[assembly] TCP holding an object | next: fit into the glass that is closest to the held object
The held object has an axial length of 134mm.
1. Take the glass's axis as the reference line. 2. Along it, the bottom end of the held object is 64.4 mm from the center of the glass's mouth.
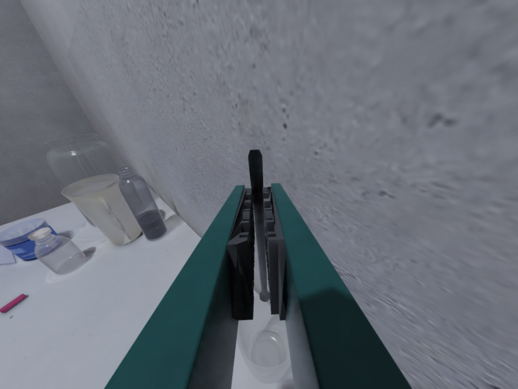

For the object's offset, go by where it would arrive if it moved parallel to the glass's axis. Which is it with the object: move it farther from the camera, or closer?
Move it farther from the camera, 5.5 mm.

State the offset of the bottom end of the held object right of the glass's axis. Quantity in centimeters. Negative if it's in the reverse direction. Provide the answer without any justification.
-0.09

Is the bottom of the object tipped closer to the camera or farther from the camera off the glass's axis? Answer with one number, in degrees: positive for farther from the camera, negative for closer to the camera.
2

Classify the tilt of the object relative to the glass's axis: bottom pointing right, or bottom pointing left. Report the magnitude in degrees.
0 degrees

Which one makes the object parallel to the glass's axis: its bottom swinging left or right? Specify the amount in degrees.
0 degrees

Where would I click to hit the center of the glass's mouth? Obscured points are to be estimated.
(267,325)

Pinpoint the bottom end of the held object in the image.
(265,301)

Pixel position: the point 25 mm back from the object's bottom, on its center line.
(264,286)

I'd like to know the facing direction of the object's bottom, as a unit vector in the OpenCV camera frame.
[0.05, 0.82, 0.57]

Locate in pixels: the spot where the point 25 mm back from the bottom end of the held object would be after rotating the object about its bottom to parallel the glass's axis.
(264,285)

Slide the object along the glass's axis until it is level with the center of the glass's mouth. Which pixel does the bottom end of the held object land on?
(266,331)
